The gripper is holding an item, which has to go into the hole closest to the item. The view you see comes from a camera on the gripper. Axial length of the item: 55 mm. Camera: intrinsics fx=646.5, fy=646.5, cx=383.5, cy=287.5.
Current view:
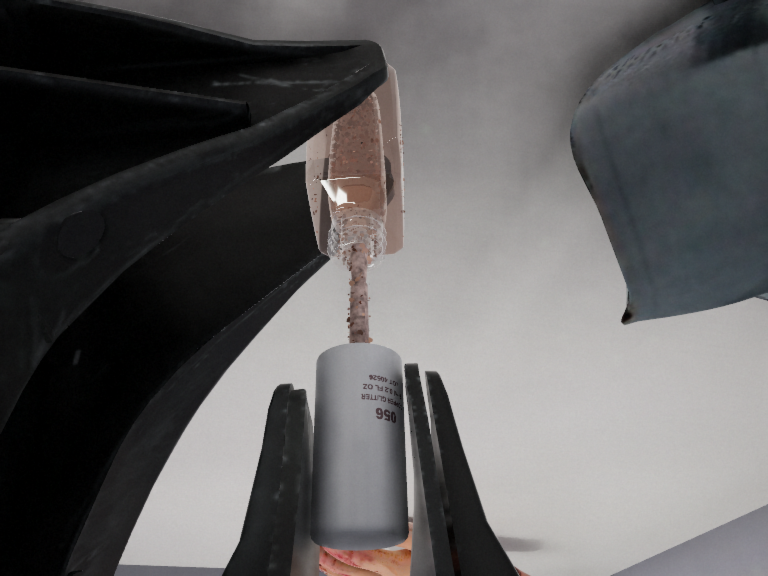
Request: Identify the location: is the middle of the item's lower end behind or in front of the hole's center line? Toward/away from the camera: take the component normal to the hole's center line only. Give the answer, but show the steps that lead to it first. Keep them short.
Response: Leading end at [359, 244], hole at [356, 258]
Gap along the axis ≈ 1.0 mm
Pushed straight in, it lands at [359, 240]
Its miss has a component of 17.8 px toward the viewer
Scale that way ≈ 3.28 px/mm
Offset = 17.8 / 3.28 = 5.4 mm
So: in front
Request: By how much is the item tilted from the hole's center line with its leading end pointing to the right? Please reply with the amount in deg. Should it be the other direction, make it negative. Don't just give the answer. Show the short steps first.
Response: Leading end at [359, 244]
50 mm back along its center line: [360, 510]
If it were straight, that would be at [362, 504]
The difference has a component of 2.0 px to the left
At about 6.74 px/mm, that's 2.0 / 6.74 = 0.3 mm
Its tail end leans asin(0.3 / 50) = 0° that way
So: 0
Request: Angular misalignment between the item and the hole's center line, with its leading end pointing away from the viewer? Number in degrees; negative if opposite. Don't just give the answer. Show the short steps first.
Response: If it were straight, the item would be seen about 49° from end-on
It's seen about 53° from end-on
Its tail end leans 53 - 49 = 4° away from the viewer, so its leading end points toward the viewer
So: -4
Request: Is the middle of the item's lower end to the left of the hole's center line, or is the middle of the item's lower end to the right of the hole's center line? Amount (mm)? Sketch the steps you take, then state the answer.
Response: Leading end at [359, 244], hole at [356, 258]
Gap along the axis ≈ 1.0 mm
Pushed straight in, it lands at [359, 240]
Its miss has a component of 2.7 px to the right
Scale that way ≈ 5.08 px/mm
Offset = 2.7 / 5.08 = 0.5 mm
So: right, 0.5 mm
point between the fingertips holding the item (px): [360, 436]
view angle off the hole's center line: 51°
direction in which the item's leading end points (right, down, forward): [-0.02, -0.84, 0.54]
